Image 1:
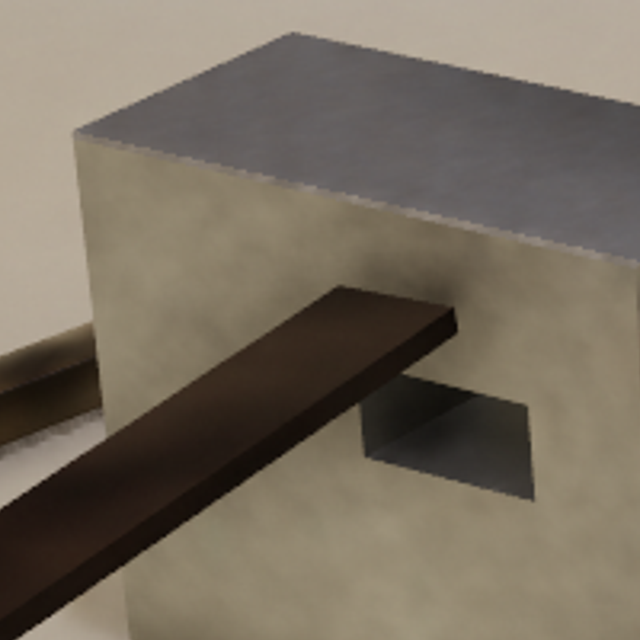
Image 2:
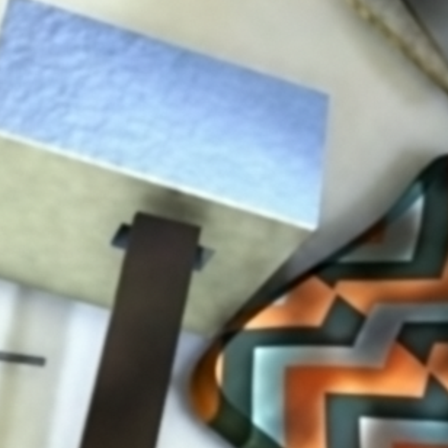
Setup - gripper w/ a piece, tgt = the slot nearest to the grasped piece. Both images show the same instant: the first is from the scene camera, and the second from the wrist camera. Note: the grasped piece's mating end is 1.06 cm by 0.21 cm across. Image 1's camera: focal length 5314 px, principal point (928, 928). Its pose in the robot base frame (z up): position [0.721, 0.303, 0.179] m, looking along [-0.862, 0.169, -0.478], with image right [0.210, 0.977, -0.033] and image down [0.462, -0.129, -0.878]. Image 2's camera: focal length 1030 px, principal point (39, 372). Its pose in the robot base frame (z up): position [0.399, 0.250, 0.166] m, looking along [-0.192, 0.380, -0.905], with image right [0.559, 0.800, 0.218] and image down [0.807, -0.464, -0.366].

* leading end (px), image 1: (400, 307)
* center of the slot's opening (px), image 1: (444, 431)
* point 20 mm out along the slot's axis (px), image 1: (267, 529)
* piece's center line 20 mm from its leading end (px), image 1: (221, 430)
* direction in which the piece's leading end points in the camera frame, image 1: [0.56, -0.51, 0.65]
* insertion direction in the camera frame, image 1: [0.56, -0.41, 0.72]
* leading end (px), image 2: (167, 220)
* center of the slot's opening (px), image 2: (161, 247)
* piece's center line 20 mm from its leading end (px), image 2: (142, 338)
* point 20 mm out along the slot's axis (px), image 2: (143, 356)
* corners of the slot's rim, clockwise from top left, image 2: (122, 222), (216, 250), (199, 272), (108, 245)
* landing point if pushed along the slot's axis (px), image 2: (168, 214)
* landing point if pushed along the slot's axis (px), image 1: (410, 302)
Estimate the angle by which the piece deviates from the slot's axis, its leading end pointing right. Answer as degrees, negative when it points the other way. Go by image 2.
2.2
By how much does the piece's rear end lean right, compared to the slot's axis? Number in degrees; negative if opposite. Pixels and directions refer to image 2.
-2.2
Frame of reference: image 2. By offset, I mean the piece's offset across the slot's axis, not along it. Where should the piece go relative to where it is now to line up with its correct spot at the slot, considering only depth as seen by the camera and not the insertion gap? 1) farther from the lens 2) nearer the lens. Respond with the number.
1
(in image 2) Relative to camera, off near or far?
Near
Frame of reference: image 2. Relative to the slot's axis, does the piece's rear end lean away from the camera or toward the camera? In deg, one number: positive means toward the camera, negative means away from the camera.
-6.1
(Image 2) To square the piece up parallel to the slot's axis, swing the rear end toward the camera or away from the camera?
toward
